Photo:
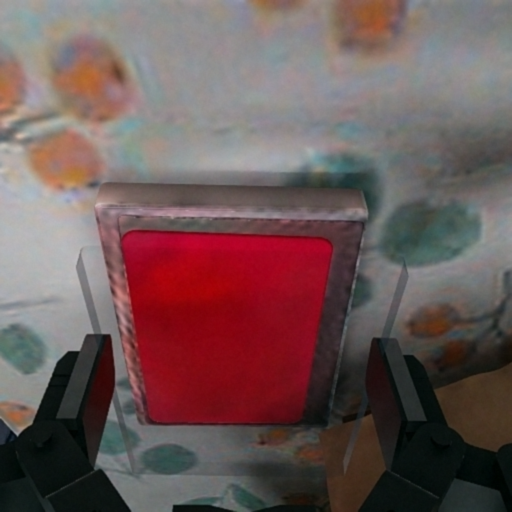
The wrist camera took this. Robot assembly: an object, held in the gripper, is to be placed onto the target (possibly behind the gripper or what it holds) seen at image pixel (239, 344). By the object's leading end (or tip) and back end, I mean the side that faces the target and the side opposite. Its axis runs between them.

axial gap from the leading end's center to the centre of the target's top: 0.0224 m

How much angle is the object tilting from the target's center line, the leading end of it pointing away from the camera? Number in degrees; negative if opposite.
-3

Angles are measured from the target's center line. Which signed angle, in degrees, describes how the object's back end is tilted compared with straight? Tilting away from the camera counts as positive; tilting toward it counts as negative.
+3°

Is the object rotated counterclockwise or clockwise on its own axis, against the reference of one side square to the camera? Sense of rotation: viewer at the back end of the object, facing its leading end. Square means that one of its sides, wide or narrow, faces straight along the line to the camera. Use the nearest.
clockwise
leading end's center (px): (244, 383)
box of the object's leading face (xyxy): [78, 245, 420, 464]
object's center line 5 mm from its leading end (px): (244, 396)
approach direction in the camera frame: [-0.02, -0.70, 0.72]

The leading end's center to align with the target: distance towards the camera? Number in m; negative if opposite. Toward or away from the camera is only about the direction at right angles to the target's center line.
-0.0088
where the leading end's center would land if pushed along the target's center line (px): (243, 329)

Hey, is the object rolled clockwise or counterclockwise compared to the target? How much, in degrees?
0 degrees
